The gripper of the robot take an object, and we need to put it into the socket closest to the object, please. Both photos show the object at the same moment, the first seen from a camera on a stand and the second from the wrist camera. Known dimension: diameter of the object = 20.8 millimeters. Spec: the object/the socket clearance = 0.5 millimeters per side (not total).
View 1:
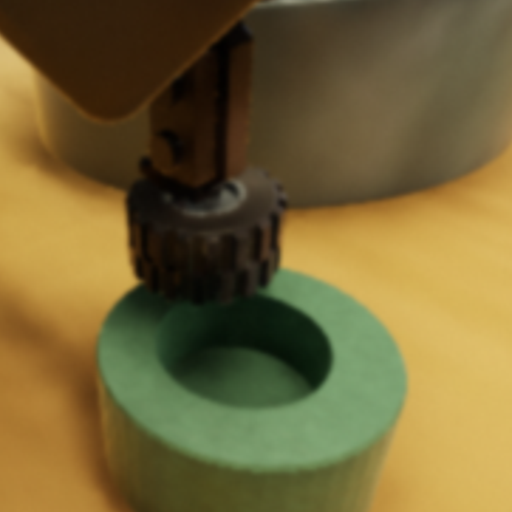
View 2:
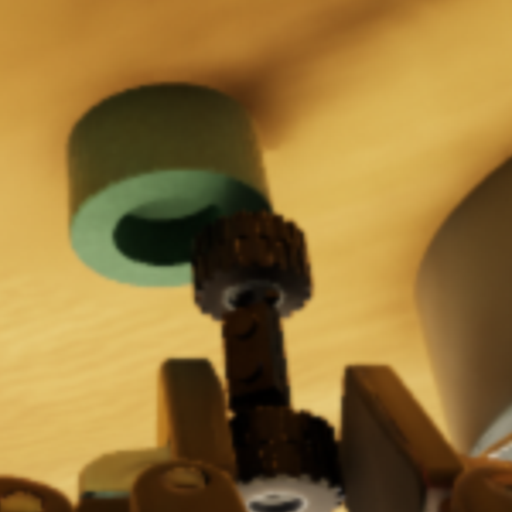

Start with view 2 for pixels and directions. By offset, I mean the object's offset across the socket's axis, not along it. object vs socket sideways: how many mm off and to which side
13.3 mm, right
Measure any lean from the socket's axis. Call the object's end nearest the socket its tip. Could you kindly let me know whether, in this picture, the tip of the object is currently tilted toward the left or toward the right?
The tip is tilted toward the right.
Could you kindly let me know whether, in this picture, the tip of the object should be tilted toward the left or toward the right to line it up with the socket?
The tip should be tilted toward the left.
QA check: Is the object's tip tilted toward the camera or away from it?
The tip is tilted 2° away from the camera.
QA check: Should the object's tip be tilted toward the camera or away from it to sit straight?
The tip should be tilted 2° toward the camera.
